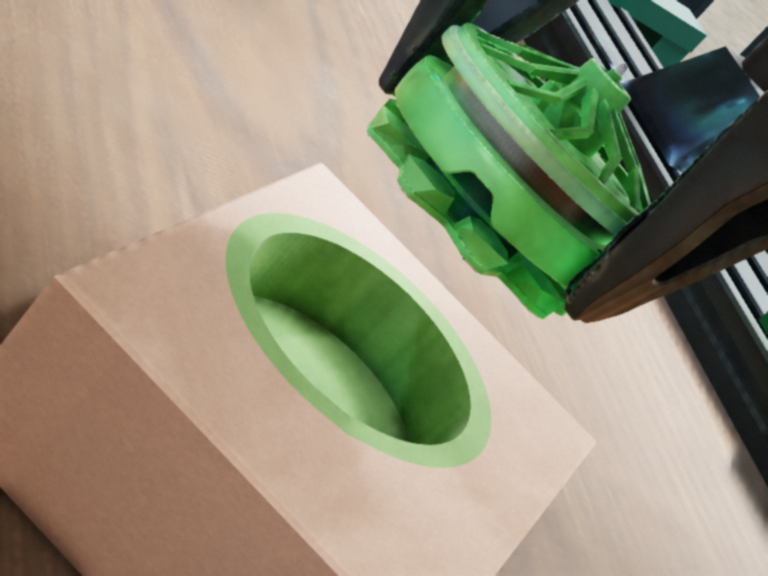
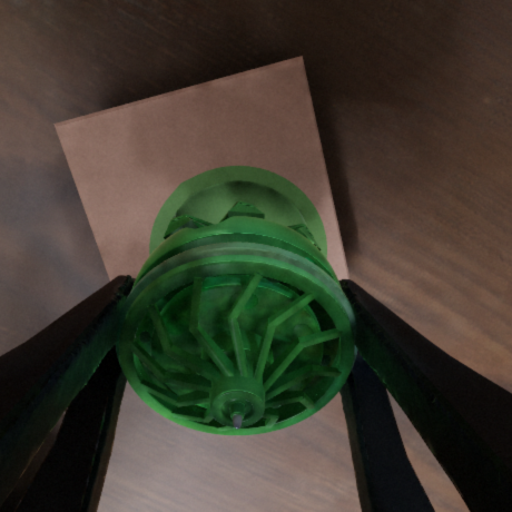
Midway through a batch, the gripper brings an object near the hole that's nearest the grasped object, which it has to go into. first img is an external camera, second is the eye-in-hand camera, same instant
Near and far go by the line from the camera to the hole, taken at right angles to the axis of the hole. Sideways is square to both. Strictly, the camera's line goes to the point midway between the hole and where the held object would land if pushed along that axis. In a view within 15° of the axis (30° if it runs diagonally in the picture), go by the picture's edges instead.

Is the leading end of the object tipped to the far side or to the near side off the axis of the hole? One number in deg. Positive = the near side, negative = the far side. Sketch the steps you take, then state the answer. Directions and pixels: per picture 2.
Leading end at (236, 285)
30 mm back along its center line: (236, 384)
If it were straight, that would be at (235, 358)
The difference has a component of 27.8 px to the far side
At about 4.63 px/mm, that's 27.8 / 4.63 = 6.0 mm
Its back end leans asin(6.0 / 30) = 12° that way, so its leading end points to the near side
Answer: 12
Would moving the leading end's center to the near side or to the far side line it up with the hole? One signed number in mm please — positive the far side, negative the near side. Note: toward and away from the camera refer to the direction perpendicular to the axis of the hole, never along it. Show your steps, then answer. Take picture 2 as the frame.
Picture 2: leading end at (236, 285), hole at (237, 253)
Picture 1: leading end at (464, 218), hole at (363, 335)
Let g be the gap along the axis, d the offset away from picture 2's camera, and s the offset to the right in picture 2
s ≈ -0.4 mm
In picture 2 it looks 8.4 mm out along the axis: 0.37 g + 0.93 d = 8.4
In picture 1 it looks 27.2 mm out along the axis: 0.88 g + 0.44 d + 0.17 s = 27.2
Solving: g = 33.0 mm, d = -4.1 mm
Answer: 4.1
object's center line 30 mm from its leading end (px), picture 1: (589, 100)
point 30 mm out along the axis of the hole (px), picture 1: (464, 227)
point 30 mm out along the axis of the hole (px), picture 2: (237, 293)
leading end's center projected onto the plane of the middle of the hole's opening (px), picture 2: (236, 242)
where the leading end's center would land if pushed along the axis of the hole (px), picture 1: (352, 338)
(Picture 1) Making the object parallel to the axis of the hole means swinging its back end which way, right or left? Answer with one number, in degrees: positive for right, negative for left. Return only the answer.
-4
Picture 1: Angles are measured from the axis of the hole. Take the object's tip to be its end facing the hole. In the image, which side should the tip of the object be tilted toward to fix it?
Right
